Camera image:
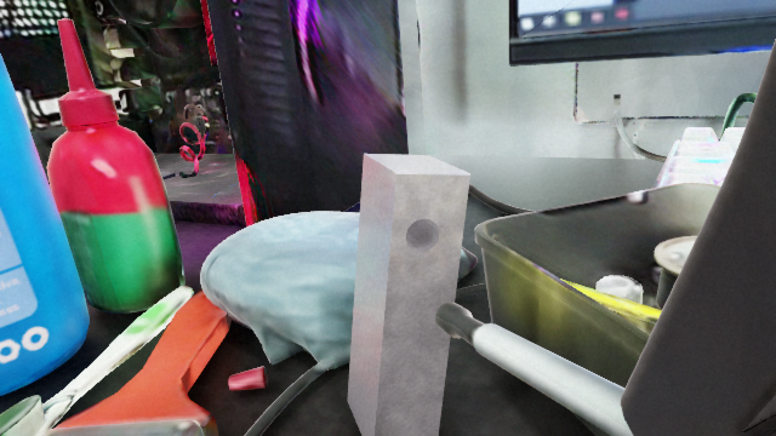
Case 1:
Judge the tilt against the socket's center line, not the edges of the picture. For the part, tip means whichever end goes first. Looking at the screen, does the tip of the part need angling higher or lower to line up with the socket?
Higher
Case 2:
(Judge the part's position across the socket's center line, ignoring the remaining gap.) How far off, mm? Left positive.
4.8 mm
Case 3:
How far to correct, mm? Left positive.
-4.8 mm
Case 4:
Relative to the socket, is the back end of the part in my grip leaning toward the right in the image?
Yes
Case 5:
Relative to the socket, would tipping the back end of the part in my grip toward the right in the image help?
No
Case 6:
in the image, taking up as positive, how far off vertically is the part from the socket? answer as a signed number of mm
-8.1 mm
